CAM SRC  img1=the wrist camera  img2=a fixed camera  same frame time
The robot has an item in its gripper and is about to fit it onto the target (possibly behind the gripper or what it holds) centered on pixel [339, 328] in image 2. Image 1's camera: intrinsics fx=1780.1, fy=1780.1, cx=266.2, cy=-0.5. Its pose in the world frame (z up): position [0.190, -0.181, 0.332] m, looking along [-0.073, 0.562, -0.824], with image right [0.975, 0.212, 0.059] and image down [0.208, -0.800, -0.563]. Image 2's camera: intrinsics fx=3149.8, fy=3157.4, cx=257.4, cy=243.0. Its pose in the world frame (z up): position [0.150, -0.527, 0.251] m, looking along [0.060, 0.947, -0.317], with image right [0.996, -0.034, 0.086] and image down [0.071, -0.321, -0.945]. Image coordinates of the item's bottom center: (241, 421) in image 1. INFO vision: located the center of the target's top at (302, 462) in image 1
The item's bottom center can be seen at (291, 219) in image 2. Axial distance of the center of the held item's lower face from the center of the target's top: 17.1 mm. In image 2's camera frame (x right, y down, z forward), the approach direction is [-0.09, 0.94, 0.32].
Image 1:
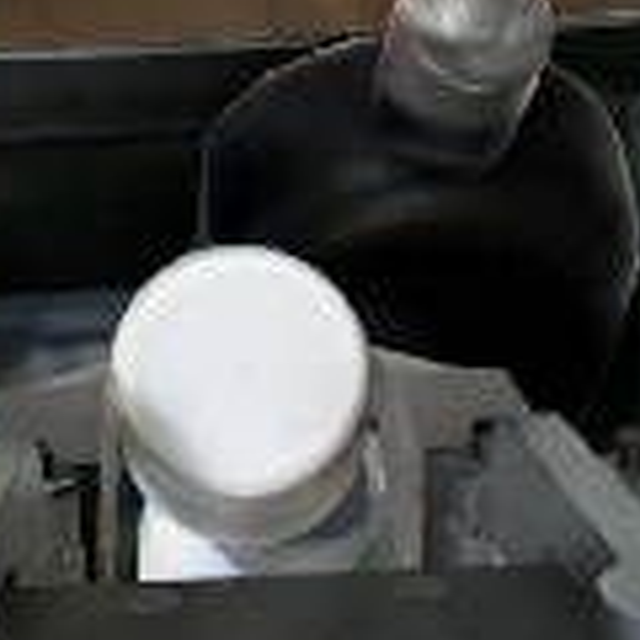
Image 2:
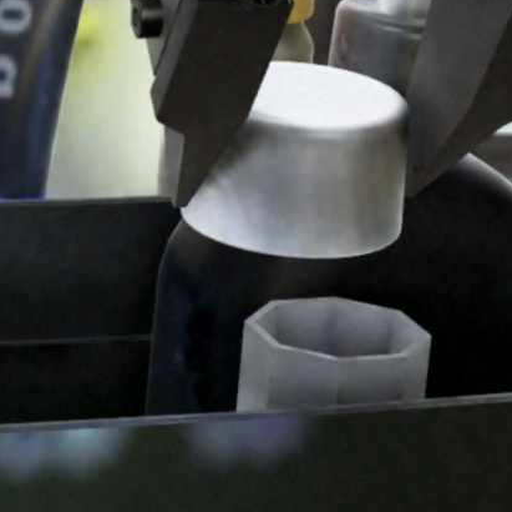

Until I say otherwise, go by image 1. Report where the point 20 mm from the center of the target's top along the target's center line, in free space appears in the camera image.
(313, 408)
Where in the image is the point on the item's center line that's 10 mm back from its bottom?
(243, 393)
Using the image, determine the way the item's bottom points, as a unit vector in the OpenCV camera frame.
[-0.04, 0.54, 0.84]
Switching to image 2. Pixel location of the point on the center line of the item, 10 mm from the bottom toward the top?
(296, 154)
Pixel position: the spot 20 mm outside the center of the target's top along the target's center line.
(352, 198)
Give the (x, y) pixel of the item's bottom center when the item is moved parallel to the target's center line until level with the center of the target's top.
(280, 330)
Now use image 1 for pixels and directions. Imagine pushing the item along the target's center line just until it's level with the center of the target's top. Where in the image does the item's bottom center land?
(235, 467)
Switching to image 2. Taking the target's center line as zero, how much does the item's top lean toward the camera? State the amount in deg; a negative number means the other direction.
2
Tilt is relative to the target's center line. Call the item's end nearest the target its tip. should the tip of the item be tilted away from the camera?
no
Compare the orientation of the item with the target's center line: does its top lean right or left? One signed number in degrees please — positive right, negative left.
0
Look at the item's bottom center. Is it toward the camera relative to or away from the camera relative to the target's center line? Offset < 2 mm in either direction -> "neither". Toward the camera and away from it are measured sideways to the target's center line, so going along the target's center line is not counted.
toward
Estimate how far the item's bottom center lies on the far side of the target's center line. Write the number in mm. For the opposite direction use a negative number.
-3.5
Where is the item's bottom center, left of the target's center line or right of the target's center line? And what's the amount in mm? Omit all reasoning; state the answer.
left, 8.5 mm
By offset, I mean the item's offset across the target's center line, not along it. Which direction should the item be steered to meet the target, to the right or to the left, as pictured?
It should be steered to the right.
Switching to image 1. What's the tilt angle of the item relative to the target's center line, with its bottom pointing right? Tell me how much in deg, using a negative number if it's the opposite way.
1
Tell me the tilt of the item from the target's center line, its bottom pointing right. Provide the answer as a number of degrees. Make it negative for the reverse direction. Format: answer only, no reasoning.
1
